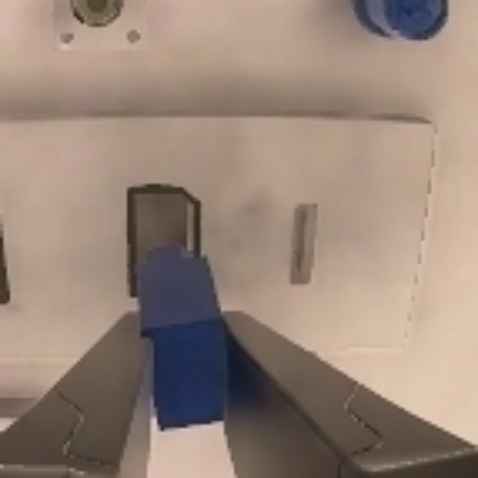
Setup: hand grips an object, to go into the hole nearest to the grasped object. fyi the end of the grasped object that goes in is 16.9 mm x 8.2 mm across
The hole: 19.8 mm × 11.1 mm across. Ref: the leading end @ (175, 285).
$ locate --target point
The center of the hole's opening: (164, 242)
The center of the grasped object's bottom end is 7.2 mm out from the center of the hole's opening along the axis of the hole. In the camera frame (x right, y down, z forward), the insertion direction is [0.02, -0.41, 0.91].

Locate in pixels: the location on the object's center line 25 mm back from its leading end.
(188, 373)
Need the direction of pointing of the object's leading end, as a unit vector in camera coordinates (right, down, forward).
[0.00, -0.55, 0.84]
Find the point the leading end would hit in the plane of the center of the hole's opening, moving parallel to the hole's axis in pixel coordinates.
(172, 270)
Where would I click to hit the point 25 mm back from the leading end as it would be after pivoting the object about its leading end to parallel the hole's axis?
(187, 352)
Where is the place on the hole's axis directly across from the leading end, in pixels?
(166, 256)
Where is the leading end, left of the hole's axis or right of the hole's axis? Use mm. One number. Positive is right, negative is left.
0.5
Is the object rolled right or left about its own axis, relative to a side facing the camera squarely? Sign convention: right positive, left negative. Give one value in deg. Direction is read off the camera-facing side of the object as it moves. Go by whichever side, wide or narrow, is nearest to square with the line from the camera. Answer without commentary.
0.6
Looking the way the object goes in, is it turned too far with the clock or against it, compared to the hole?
Against it
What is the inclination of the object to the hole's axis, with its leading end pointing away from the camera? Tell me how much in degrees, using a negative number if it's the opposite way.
-8.7
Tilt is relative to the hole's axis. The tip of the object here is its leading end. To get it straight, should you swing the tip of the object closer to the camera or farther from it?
farther
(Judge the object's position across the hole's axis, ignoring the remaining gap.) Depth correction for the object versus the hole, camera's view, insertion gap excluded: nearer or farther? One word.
nearer
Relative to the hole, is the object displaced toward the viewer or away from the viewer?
Away from the viewer
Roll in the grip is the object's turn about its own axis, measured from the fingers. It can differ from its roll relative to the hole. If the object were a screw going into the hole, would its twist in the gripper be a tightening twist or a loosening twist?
It would be a loosening twist of 9.0 degrees.
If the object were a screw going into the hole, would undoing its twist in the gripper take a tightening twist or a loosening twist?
It would take a tightening twist of 9.0 degrees.
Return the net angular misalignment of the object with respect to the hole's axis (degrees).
8.8°
